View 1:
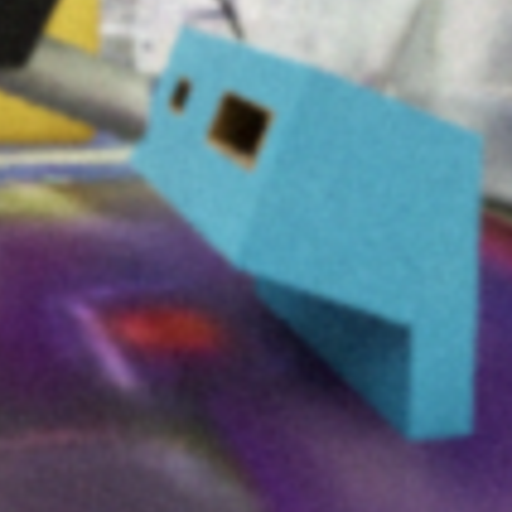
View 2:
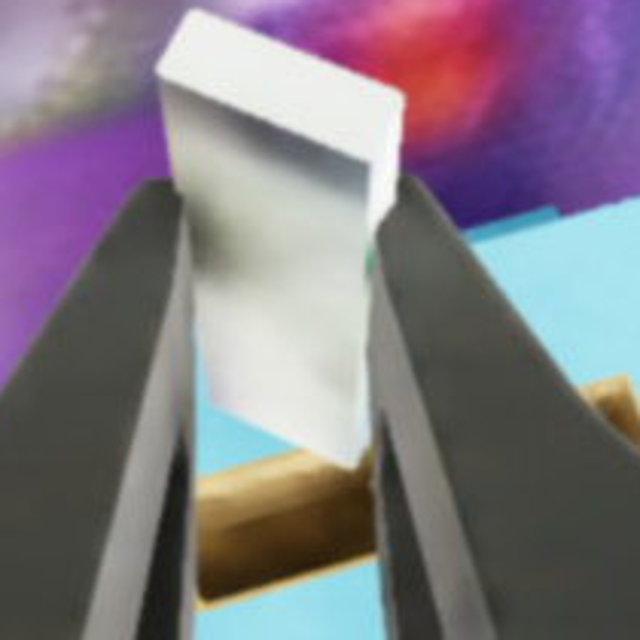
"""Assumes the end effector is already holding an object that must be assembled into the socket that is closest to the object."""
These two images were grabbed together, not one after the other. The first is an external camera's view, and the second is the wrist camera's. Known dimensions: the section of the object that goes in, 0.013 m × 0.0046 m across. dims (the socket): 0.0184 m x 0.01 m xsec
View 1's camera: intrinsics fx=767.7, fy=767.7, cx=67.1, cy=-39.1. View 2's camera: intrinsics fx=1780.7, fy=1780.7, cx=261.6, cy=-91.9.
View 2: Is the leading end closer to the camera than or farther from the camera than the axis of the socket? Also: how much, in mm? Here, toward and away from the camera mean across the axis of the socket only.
3.3 mm farther

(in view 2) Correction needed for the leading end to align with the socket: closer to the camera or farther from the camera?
Closer

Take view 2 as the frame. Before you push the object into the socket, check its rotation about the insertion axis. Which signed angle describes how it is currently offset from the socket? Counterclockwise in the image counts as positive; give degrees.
-41°

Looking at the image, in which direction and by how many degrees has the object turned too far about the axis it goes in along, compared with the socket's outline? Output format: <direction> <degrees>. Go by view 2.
clockwise 41

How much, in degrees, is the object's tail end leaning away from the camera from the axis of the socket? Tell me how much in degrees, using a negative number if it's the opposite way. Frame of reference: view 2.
-1

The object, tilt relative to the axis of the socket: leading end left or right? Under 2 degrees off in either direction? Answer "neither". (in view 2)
neither

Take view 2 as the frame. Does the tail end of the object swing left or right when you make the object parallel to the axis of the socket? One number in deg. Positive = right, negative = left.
-1

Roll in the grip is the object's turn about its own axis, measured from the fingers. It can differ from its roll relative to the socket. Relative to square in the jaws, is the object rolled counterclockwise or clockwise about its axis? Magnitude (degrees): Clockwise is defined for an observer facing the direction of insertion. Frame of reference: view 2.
27 degrees clockwise
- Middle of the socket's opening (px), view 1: [237, 127]
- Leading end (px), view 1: [142, 109]
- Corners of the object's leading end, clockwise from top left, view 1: [149, 75], [148, 131], [135, 145], [137, 89]
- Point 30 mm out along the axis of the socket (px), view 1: [89, 71]
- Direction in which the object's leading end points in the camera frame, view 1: [0.90, 0.39, 0.20]
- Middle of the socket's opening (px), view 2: [288, 517]
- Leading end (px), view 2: [290, 410]
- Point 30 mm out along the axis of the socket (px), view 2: [278, 399]
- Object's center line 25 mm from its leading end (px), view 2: [287, 292]
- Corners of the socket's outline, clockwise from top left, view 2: [172, 491], [373, 433], [408, 543], [200, 605]
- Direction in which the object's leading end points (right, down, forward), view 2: [0.02, 0.56, 0.83]
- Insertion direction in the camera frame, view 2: [0.04, 0.57, 0.82]
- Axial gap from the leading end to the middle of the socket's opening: 17.7 mm
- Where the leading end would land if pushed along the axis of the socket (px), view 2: [295, 478]
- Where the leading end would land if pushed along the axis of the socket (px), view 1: [227, 141]

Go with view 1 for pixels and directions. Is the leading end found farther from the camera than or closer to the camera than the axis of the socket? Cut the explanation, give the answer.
Farther

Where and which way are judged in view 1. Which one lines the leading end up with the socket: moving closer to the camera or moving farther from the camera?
Closer
